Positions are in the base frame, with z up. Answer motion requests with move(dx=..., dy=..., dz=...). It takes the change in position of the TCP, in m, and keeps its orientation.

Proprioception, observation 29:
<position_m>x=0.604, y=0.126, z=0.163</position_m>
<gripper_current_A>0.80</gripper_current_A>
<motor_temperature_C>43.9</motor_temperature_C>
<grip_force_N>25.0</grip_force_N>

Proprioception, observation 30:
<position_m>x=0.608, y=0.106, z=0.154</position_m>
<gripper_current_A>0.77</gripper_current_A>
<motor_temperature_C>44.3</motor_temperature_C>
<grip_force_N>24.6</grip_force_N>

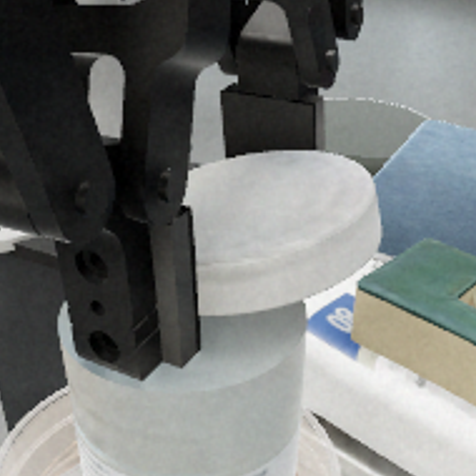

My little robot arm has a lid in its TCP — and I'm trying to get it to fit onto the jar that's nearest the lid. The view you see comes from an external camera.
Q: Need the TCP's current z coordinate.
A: 0.154 m
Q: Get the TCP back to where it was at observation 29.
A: move(dx=-0.004, dy=0.020, dz=0.009)
